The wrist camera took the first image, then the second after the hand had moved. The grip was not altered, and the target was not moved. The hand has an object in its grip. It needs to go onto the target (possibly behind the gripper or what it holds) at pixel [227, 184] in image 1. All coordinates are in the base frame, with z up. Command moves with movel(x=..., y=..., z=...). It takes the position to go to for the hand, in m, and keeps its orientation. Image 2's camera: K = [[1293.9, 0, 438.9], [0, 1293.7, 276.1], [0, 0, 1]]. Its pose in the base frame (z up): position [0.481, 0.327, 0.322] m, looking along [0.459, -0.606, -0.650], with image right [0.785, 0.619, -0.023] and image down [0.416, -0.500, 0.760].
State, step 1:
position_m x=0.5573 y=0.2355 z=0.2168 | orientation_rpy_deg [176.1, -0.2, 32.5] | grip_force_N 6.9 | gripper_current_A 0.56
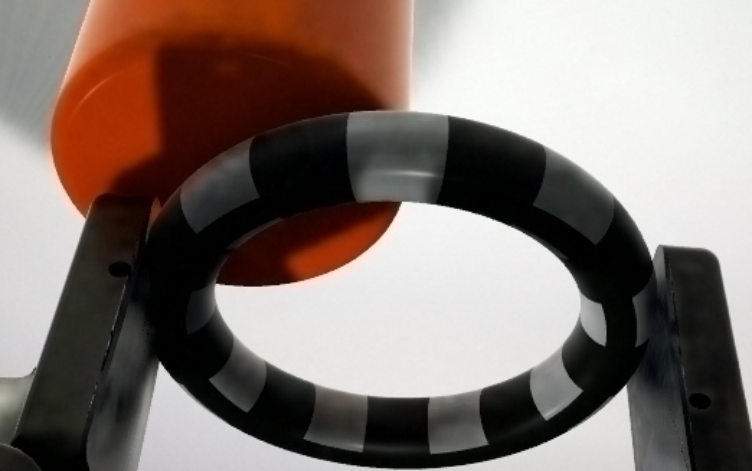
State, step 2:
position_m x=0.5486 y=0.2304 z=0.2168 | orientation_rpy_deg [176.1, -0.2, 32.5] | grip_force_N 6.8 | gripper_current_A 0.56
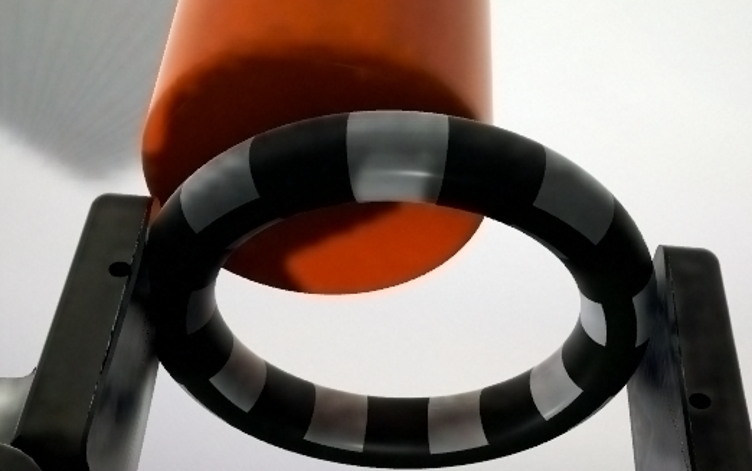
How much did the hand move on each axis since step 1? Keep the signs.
x=-0.0087 y=-0.0051 z=0.0000
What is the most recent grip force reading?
6.8 N
